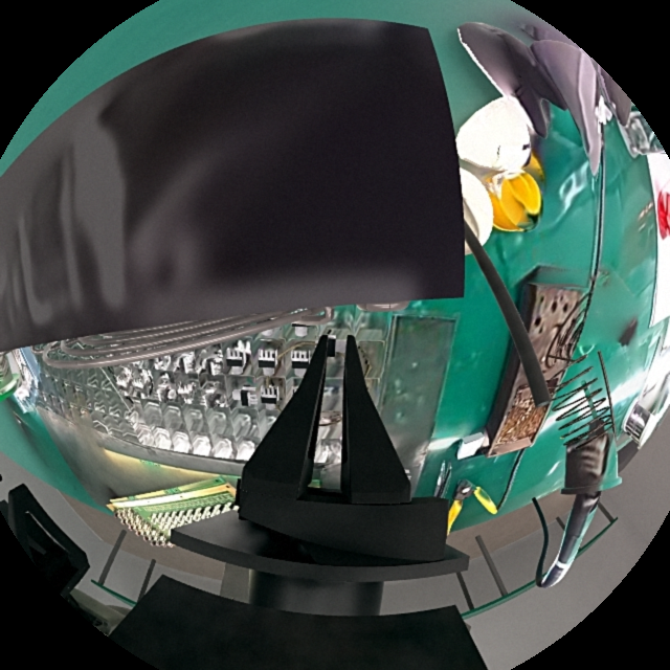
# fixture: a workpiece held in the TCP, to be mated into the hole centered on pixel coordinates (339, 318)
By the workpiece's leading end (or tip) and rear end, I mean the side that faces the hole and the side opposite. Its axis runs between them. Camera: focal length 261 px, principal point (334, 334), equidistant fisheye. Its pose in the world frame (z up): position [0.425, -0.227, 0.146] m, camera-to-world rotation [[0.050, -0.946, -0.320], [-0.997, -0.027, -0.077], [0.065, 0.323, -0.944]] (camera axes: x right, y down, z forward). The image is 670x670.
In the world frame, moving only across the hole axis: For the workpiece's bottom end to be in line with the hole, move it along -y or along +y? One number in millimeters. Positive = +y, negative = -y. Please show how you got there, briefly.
Move right ≈ 7.2 mm, along [0.25, -0.97, 0.00]
Move farther from the camera ≈ -12.2 mm, along [-0.97, -0.25, 0.00]
y: 7.2 × -0.97 + -12.2 × -0.25 = -3.9 mm
Final answer: -3.9
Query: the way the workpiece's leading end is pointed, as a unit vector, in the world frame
[-0.15, -0.09, -0.98]
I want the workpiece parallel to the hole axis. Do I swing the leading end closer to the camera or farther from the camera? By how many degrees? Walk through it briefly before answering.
Leading end at (331, 343)
10 mm back along its center line: (330, 347)
If it were straight, that would be at (332, 350)
The difference has a component of 3.1 px closer to the camera
At about 1.82 px/mm, that's 3.1 / 1.82 = 1.7 mm
Its rear end leans asin(1.7 / 10) = 10° that way, so its leading end points farther from the camera
Final answer: closer, 10°
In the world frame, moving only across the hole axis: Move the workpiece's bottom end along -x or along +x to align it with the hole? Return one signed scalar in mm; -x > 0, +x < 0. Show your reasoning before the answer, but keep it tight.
Move right ≈ 7.2 mm, along [0.25, -0.97, 0.00]
Move farther from the camera ≈ -12.2 mm, along [-0.97, -0.25, 0.00]
x: 7.2 × 0.25 + -12.2 × -0.97 = 13.6 mm
Final answer: -13.6
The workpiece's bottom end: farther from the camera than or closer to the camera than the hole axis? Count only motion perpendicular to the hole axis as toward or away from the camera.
farther
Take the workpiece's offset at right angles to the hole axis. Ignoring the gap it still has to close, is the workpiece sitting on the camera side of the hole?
No
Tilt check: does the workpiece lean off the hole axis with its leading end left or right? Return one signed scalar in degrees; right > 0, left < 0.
3
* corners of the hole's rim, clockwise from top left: (324, 296), (357, 298), (353, 339), (321, 337)
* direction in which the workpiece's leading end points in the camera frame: [0.02, -0.17, 0.98]
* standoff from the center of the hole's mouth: 3.9 mm
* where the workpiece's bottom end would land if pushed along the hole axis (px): (331, 341)
